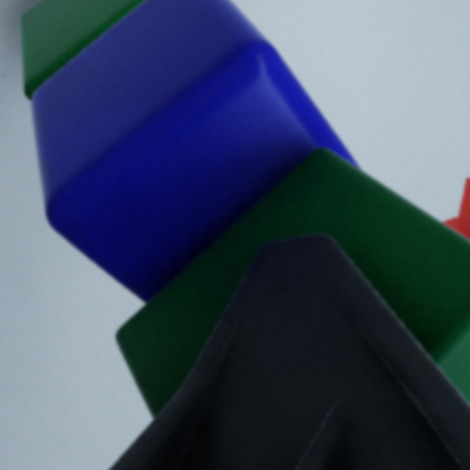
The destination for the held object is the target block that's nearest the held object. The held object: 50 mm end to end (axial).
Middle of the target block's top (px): [231, 220]
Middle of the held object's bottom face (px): [289, 314]
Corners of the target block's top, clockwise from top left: [50, 224], [266, 52], [383, 213], [208, 348]
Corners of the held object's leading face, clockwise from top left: [108, 331], [318, 139], [432, 293], [267, 450]
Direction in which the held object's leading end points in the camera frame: [-0.52, -0.27, 0.81]
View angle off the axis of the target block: 41°
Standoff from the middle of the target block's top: 9 mm
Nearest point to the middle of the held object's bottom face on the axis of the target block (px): [247, 249]
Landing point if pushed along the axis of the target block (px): [272, 285]
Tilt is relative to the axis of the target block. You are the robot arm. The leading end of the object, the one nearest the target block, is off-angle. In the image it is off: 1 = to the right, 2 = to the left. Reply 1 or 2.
2
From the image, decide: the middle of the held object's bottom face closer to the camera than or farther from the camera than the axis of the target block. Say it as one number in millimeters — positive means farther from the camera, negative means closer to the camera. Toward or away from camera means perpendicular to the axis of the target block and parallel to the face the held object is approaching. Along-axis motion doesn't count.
20
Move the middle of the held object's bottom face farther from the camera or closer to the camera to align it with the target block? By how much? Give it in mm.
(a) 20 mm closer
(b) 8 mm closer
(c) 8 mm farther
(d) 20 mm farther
a
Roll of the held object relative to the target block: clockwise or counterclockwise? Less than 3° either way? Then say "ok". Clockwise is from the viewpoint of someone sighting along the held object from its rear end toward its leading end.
ok
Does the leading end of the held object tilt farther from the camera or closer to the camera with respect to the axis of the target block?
Farther
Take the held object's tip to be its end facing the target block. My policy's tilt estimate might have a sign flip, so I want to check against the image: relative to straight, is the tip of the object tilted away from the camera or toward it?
The tip is tilted away from the camera.
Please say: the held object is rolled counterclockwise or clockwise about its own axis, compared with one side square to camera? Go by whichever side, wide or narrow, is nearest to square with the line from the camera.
Counterclockwise
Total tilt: 11°
